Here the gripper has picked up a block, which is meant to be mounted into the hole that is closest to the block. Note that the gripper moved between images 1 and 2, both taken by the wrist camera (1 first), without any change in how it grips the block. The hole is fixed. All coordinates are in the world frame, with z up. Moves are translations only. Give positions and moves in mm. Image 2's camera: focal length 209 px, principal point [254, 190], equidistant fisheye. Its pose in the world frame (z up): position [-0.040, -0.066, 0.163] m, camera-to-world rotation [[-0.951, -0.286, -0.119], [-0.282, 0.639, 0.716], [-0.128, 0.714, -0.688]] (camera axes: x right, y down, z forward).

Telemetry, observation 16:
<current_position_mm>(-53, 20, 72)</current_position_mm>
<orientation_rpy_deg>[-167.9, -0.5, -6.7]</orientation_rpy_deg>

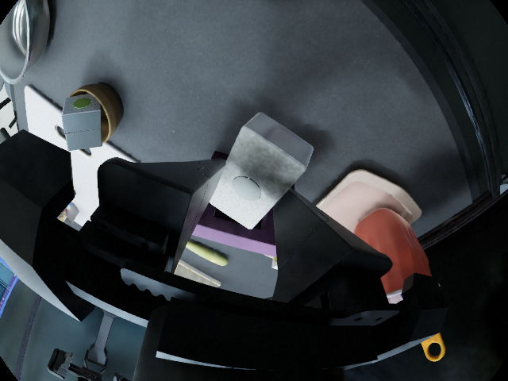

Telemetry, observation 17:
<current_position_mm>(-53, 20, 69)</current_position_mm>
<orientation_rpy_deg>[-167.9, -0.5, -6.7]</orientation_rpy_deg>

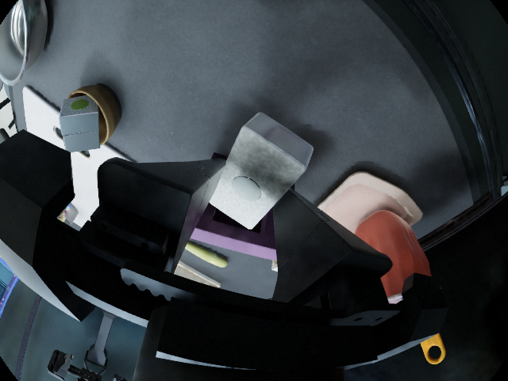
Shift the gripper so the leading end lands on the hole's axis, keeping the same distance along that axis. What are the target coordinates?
(-60, 20, 65)
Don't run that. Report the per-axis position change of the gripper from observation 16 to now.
(0, 0, -3)
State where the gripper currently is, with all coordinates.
(-53, 20, 69)
